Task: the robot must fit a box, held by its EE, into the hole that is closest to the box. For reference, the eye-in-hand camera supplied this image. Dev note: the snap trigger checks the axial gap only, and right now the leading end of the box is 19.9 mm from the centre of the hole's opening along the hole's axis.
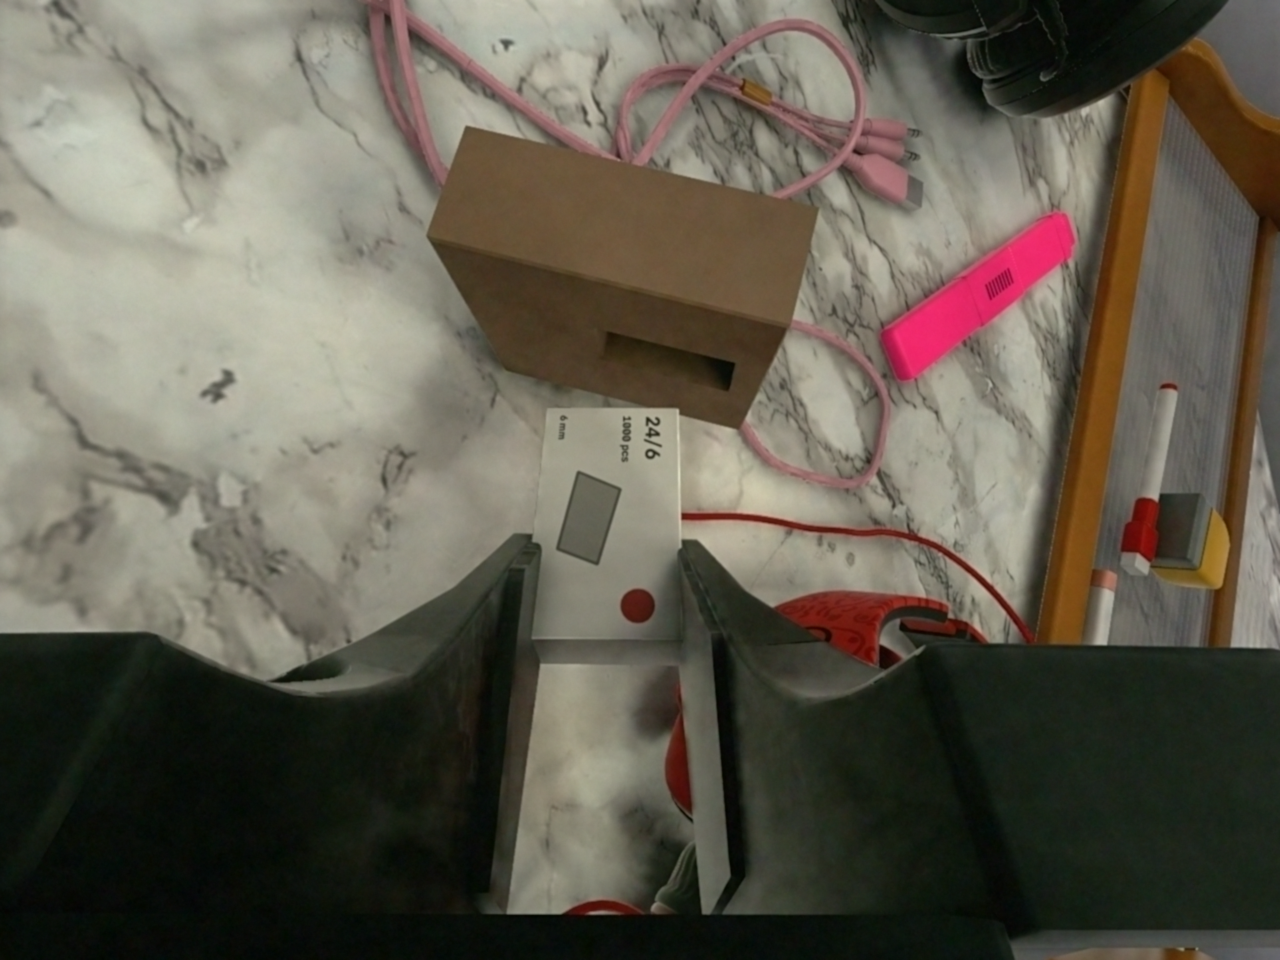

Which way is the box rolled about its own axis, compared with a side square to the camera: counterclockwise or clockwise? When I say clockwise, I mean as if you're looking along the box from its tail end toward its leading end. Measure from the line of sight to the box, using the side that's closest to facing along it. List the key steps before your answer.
Across its leading end, its midline runs from (550, 427) to (677, 428)
Square to the camera, that would run from (550, 424) to (677, 430)
So it's rolled about 4° counterclockwise
Answer: counterclockwise
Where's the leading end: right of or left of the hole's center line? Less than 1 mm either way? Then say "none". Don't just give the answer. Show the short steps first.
Leading end at (613, 427), hole at (664, 361)
Gap along the axis ≈ 19.9 mm
Pushed straight in, it lands at (635, 351)
Its miss has a component of 30.5 px left
Scale that way ≈ 4.1 px/mm
Offset = 30.5 / 4.1 = 7.4 mm
Answer: left
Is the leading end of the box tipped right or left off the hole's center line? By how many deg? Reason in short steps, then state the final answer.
Leading end at (613, 427)
50 mm back along its center line: (605, 630)
If it were straight, that would be at (554, 635)
The difference has a component of 46.6 px right
At about 4.72 px/mm, that's 46.6 / 4.72 = 9.9 mm
Its tail end leans asin(9.9 / 50) = 11° that way, so its leading end points left
Answer: 11° left
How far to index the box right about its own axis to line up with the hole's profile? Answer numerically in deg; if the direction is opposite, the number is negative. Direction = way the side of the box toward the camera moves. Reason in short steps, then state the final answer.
Across its leading end, its midline runs from (550, 427) to (677, 428)
Matched to the hole, that would run from (550, 425) to (677, 429)
So it's rolled about 2° left
Answer: 2
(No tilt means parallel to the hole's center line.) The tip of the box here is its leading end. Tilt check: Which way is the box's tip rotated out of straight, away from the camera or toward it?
The tip is rotated 23° away from the camera.
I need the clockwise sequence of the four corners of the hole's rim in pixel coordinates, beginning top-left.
(593, 327), (738, 363), (728, 391), (599, 359)
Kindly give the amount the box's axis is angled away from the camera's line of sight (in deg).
54
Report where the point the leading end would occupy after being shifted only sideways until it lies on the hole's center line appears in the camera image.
(643, 437)
